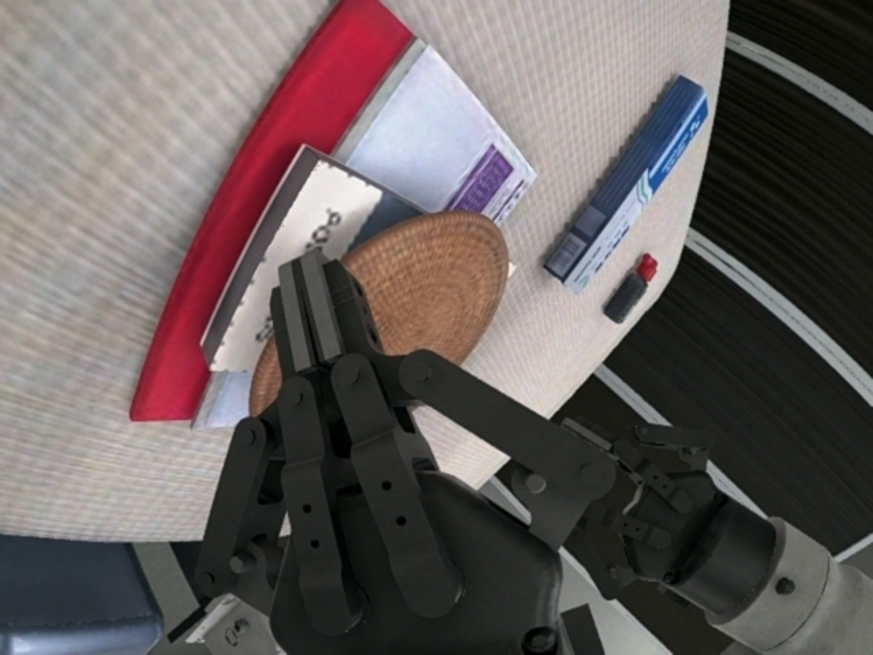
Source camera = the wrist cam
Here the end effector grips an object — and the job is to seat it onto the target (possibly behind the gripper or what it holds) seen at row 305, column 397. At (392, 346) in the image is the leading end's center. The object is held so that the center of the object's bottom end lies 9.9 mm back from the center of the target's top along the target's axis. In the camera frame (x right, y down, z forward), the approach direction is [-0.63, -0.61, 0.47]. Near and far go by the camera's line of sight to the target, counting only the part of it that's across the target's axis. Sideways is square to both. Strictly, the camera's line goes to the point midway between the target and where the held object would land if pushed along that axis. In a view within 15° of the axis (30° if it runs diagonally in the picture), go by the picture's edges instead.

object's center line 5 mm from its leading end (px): (398, 352)
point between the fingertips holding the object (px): (314, 285)
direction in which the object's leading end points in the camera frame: [-0.65, -0.63, 0.42]
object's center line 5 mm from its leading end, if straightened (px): (398, 352)
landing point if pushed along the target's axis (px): (381, 334)

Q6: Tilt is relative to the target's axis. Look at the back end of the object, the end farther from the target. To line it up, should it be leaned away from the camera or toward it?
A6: Toward it

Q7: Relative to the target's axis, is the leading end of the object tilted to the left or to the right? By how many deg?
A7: left, 1 degree

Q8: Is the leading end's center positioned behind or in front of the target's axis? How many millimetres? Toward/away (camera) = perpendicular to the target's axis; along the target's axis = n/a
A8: behind, 9.1 mm

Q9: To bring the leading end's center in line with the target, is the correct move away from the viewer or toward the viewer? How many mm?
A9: toward, 9.1 mm
